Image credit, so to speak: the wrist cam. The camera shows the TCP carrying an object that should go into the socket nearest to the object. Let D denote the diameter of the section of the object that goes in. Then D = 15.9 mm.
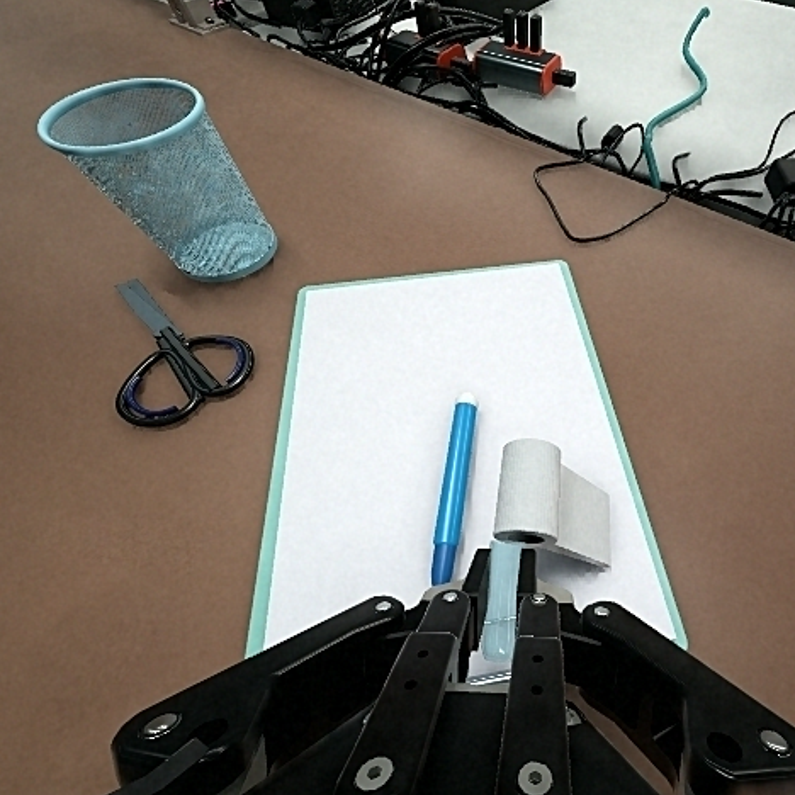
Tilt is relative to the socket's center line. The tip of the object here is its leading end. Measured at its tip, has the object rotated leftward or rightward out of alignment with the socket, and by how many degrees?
Leftward, 2°
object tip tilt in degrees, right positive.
-2
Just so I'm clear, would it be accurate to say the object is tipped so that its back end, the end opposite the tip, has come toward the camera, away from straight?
No
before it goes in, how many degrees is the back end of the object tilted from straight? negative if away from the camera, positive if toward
-8°
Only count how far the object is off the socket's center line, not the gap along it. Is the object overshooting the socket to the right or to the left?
left
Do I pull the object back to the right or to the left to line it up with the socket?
right
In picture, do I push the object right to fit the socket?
Yes
